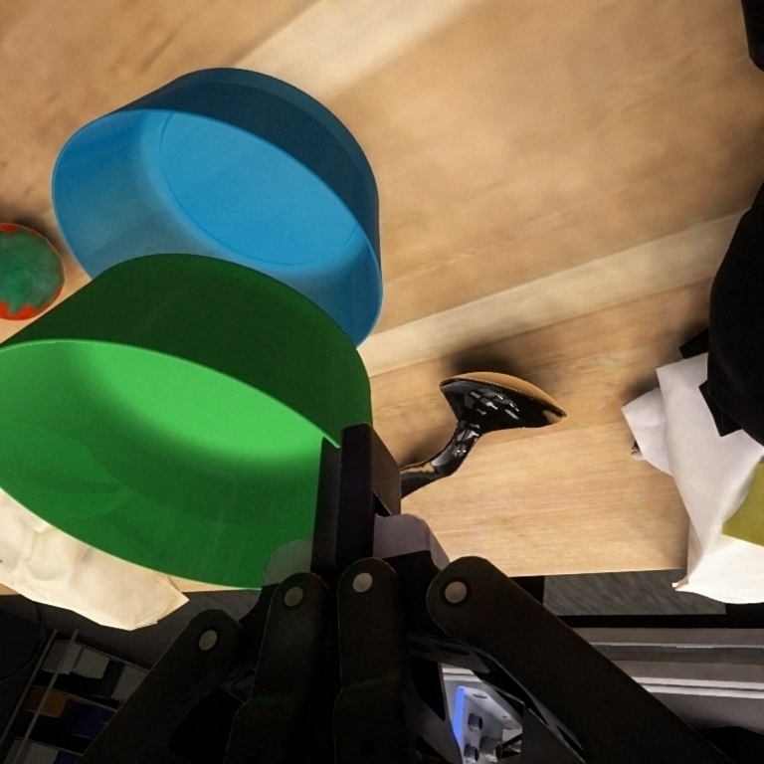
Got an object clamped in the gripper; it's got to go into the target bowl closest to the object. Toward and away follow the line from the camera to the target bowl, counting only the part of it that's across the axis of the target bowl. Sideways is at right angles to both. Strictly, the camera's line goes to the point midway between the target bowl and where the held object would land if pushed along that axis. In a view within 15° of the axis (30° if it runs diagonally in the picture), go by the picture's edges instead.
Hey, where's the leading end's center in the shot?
(227, 369)

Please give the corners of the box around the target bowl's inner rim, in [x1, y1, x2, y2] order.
[56, 111, 377, 367]

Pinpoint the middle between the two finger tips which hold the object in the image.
(362, 451)

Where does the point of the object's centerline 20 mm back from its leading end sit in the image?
(206, 416)

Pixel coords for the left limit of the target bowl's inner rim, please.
(55, 182)

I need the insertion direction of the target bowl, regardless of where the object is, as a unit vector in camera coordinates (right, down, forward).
[0.22, -0.79, 0.58]

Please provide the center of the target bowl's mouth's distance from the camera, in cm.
24.4 cm

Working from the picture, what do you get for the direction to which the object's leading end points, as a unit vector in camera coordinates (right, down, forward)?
[0.17, -0.74, 0.65]

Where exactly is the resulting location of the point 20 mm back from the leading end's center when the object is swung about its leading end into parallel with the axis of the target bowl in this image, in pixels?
(204, 419)

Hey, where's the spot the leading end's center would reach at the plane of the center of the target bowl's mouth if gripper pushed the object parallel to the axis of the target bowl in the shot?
(265, 286)

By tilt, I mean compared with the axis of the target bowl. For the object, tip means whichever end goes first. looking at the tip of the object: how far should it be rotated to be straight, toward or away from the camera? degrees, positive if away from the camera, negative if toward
-6°

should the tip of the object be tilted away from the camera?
no
